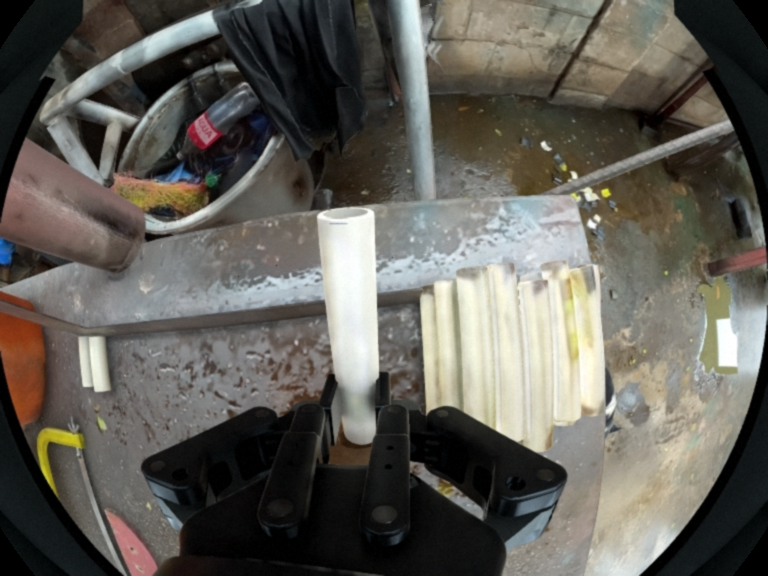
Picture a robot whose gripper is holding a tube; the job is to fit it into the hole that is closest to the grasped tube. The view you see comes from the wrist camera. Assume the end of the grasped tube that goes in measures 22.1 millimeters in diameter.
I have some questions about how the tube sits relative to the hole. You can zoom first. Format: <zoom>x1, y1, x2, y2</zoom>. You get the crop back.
<zoom>260, 320, 450, 510</zoom>
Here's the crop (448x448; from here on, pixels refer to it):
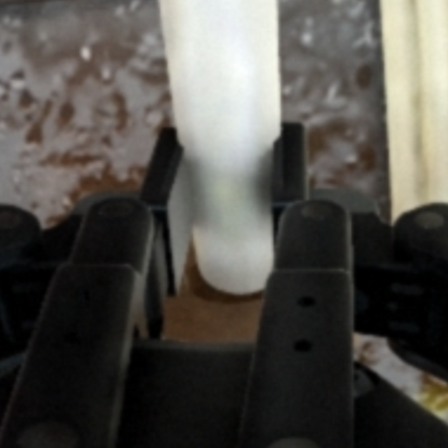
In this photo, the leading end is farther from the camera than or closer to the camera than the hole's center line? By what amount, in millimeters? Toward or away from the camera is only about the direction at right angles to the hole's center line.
5.4 mm closer
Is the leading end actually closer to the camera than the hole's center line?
yes
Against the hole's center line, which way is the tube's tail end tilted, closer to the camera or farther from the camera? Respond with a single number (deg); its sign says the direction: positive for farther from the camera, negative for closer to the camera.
-21.8
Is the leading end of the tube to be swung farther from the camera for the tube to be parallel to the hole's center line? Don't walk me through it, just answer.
no
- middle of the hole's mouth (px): (235, 276)
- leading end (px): (241, 260)
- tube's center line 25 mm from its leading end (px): (235, 195)
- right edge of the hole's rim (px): (287, 271)
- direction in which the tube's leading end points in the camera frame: [0.02, 0.90, 0.43]
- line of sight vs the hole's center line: 59.0°
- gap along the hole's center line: 7.8 mm
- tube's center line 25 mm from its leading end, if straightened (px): (233, 172)
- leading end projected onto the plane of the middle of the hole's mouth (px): (244, 285)
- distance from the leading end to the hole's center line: 5.7 mm
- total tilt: 21.8°
